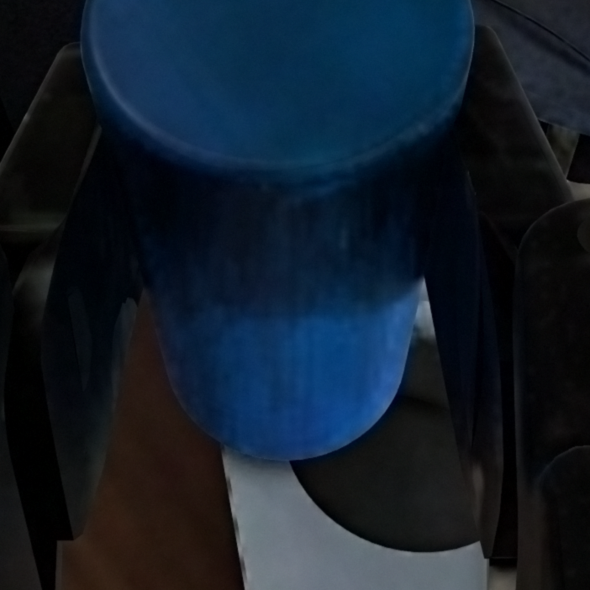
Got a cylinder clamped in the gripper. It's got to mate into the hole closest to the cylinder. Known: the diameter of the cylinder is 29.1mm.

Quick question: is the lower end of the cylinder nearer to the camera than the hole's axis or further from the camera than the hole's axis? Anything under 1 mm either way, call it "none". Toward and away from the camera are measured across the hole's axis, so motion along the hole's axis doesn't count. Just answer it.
further

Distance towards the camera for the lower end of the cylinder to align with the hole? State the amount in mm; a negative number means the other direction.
4.7

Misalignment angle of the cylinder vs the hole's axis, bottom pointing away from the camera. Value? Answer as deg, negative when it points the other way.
0

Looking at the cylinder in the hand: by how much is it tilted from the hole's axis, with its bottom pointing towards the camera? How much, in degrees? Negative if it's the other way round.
0

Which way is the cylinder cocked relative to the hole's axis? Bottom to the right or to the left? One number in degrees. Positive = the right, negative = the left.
0

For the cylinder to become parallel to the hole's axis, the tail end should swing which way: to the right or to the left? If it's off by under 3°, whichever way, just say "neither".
neither

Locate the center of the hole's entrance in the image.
(413, 417)

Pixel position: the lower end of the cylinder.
(284, 347)

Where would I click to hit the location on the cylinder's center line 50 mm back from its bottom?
(277, 94)

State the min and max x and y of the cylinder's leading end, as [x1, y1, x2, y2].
[166, 244, 405, 462]

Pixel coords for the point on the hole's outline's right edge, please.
(549, 436)

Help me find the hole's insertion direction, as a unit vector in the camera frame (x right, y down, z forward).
[0.05, 0.49, 0.87]

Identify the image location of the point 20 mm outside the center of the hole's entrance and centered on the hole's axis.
(432, 352)

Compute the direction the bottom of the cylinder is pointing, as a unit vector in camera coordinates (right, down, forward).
[0.06, 0.49, 0.87]

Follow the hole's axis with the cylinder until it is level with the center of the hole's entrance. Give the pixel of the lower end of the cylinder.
(284, 364)

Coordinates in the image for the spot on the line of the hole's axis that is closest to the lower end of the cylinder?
(417, 402)

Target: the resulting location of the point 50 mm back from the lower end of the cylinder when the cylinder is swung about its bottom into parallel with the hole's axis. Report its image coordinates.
(280, 98)
